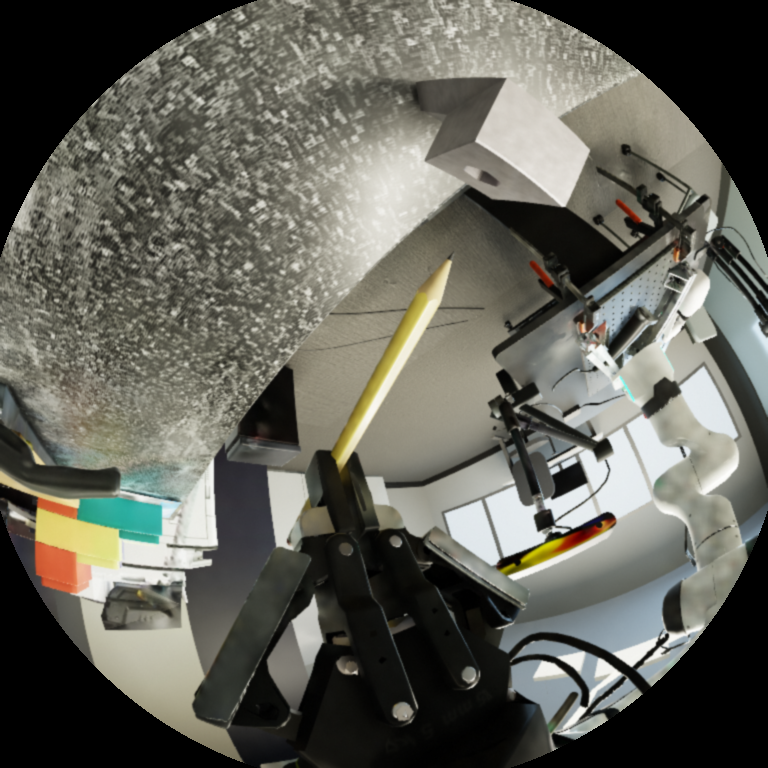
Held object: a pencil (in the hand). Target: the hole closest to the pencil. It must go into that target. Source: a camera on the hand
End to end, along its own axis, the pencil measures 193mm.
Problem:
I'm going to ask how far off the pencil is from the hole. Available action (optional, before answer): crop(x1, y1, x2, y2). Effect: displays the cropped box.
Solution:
crop(380, 140, 610, 370)
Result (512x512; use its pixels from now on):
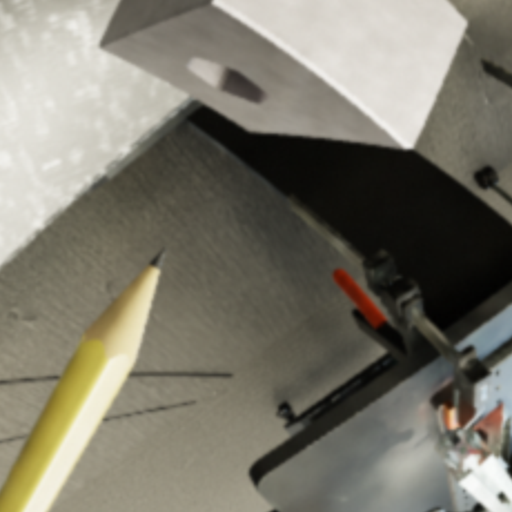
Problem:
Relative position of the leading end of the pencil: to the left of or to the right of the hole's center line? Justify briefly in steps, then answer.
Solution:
Leading end at (165, 247), hole at (227, 80)
Gap along the axis ≈ 24.4 mm
Pushed straight in, it lands at (242, 88)
Its miss has a component of 17.2 px to the right
Scale that way ≈ 8.03 px/mm
Offset = 17.2 / 8.03 = 2.1 mm
Answer: Right
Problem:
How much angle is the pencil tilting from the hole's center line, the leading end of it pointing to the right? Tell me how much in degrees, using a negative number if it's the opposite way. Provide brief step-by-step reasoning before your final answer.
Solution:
Leading end at (165, 247)
30 mm back along its center line: (58, 437)
If it were straight, that would be at (70, 441)
The difference has a component of 12.8 px to the left
At about 7.11 px/mm, that's 12.8 / 7.11 = 1.8 mm
Its back end leans asin(1.8 / 30) = 3° that way, so its leading end points to the right
Answer: 3
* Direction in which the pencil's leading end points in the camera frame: [0.43, -0.76, -0.48]
